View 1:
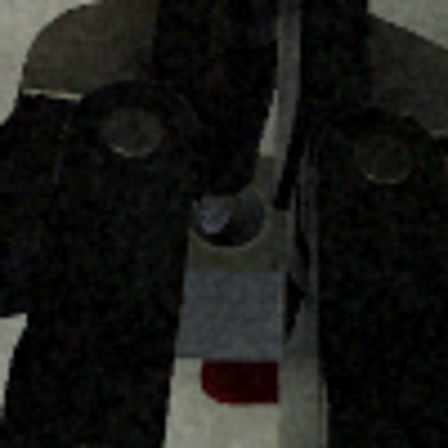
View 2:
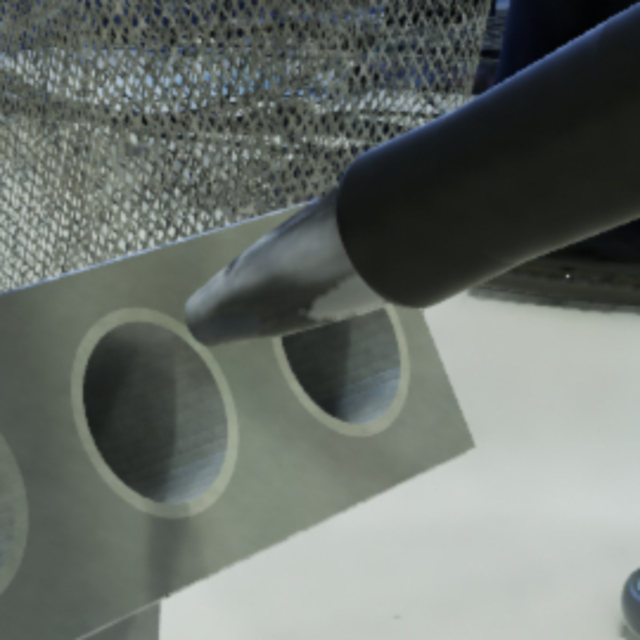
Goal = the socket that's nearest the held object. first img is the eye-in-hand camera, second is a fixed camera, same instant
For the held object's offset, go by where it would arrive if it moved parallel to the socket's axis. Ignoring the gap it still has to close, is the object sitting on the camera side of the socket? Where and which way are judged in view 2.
No
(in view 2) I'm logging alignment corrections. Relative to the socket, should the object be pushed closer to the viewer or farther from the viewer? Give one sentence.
It should be pushed closer to the viewer.
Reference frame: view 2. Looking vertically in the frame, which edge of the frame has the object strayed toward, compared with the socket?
The top edge
